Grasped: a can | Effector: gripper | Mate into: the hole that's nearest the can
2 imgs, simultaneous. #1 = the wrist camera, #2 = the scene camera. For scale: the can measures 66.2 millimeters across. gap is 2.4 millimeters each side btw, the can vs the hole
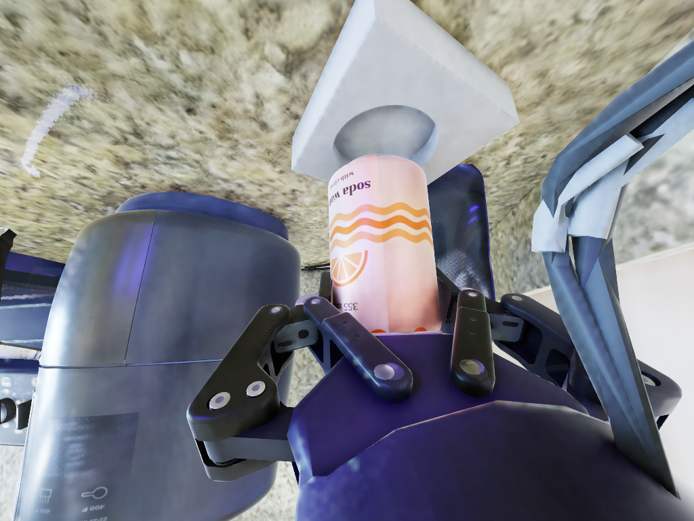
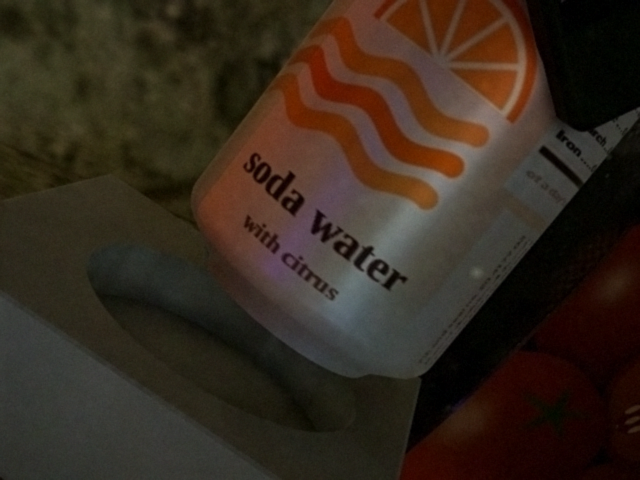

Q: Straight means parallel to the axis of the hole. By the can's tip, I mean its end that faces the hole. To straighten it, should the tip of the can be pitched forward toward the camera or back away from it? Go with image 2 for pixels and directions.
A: The tip should be pitched back away from the camera.
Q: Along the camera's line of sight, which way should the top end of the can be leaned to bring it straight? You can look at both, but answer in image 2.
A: Toward the camera
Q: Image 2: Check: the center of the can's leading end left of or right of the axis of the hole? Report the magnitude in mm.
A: right, 8.5 mm
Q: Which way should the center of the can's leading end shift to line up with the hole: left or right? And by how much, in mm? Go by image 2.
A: left, 8.5 mm
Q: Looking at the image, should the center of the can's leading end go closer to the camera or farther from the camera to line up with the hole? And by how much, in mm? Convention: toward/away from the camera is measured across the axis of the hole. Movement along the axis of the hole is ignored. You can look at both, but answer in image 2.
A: farther, 2.7 mm
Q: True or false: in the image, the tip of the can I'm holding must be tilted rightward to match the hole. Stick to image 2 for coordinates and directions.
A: True
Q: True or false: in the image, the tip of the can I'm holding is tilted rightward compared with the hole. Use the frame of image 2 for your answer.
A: False
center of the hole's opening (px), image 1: (383, 151)
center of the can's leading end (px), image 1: (375, 172)
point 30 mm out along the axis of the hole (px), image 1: (387, 189)
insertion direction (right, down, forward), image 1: [-0.03, -0.96, 0.30]
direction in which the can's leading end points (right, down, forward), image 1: [-0.04, -0.98, 0.18]
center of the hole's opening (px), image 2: (226, 332)
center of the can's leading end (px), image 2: (284, 310)
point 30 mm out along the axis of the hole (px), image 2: (294, 224)
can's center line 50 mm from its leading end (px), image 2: (423, 135)
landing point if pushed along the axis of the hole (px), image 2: (255, 355)
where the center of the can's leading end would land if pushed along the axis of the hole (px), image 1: (374, 157)
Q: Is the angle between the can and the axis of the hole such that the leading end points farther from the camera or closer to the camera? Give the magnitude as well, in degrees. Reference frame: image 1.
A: closer, 6.7 degrees
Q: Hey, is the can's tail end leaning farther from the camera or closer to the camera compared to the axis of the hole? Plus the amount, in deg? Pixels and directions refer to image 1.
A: farther, 6.7 degrees
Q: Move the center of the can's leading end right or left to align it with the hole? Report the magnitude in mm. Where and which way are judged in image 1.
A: right, 7.2 mm
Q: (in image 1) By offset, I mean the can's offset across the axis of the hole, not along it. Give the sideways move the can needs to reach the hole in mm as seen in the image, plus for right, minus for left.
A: +7.2 mm
